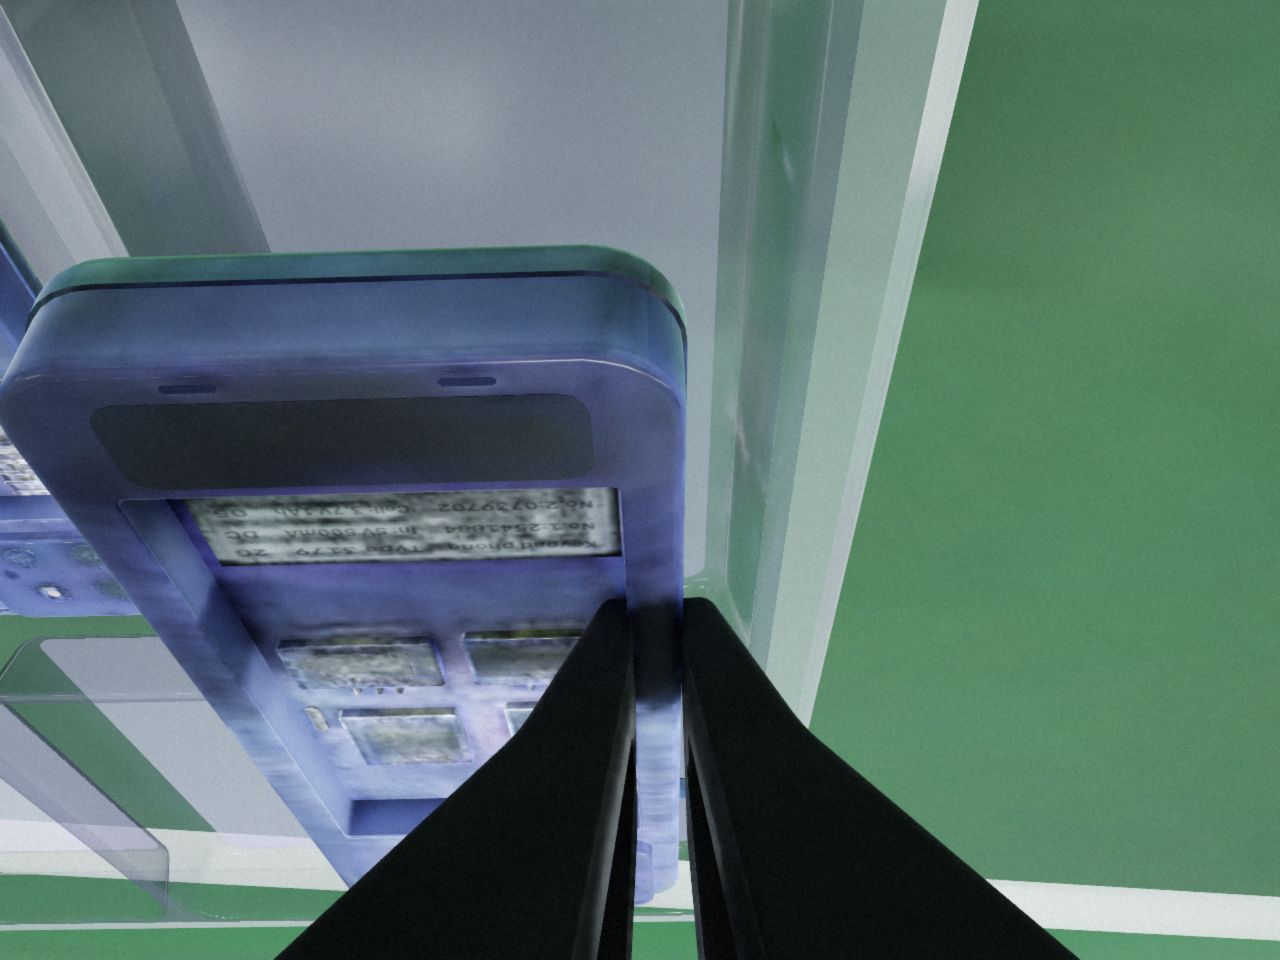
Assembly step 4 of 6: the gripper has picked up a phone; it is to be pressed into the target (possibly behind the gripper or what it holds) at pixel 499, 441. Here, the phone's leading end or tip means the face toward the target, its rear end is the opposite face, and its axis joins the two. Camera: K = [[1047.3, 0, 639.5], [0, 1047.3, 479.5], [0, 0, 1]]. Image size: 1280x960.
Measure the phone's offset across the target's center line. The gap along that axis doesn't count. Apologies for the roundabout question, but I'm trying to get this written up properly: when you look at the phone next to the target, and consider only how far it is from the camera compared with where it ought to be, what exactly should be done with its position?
Move it farther from the camera

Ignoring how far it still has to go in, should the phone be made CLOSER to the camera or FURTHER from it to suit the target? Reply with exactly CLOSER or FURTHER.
FURTHER

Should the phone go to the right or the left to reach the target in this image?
The left

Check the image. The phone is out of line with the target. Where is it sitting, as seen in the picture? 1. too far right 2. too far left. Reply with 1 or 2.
1
